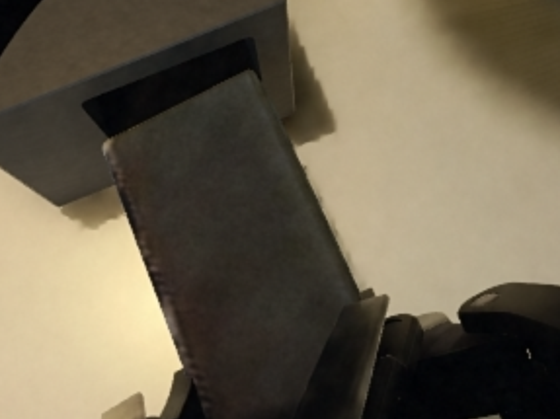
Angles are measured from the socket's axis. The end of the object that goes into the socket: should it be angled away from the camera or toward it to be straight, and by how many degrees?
Toward the camera, 4°
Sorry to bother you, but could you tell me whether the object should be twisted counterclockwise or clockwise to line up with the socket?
Clockwise
